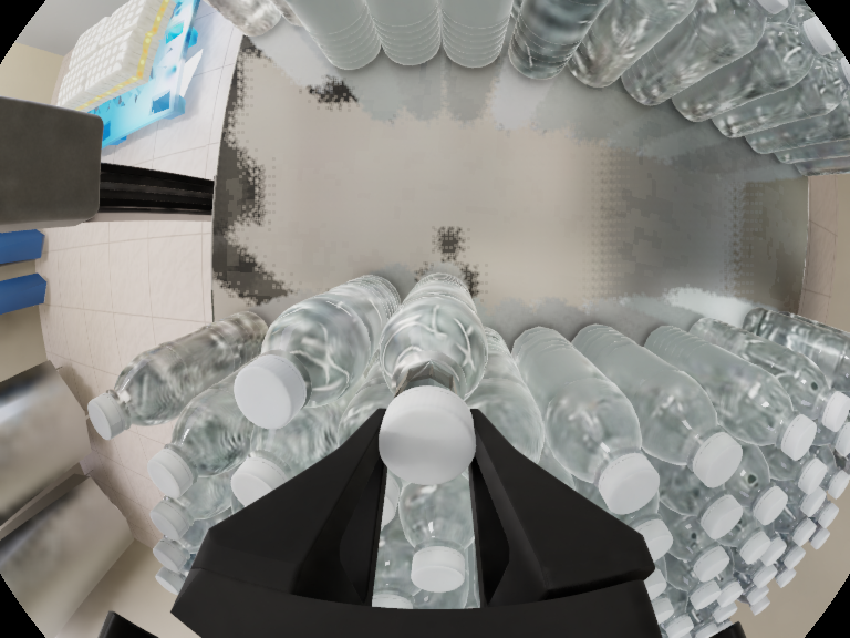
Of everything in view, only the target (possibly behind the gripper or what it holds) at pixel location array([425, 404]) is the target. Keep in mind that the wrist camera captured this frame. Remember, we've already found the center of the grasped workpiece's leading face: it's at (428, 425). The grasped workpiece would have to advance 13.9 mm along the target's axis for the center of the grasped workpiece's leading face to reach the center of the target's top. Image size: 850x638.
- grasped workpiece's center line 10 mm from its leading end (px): (427, 442)
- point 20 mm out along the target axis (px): (421, 433)
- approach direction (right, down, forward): [0.07, -0.22, 0.97]
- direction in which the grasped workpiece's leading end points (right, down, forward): [0.05, -0.23, 0.97]
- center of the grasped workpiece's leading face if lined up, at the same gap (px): (422, 423)
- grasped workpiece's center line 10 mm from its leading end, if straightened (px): (426, 441)
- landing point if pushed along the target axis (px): (430, 405)
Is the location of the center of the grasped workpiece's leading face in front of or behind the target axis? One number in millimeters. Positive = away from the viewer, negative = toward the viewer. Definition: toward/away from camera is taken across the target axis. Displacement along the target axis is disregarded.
0
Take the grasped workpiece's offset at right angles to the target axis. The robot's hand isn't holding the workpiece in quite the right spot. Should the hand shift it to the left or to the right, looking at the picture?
It should shift it to the left.
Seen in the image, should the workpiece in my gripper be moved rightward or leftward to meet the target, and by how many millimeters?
Leftward, 2 mm
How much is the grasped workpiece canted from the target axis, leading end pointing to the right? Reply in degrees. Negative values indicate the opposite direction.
-1
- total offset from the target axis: 2 mm
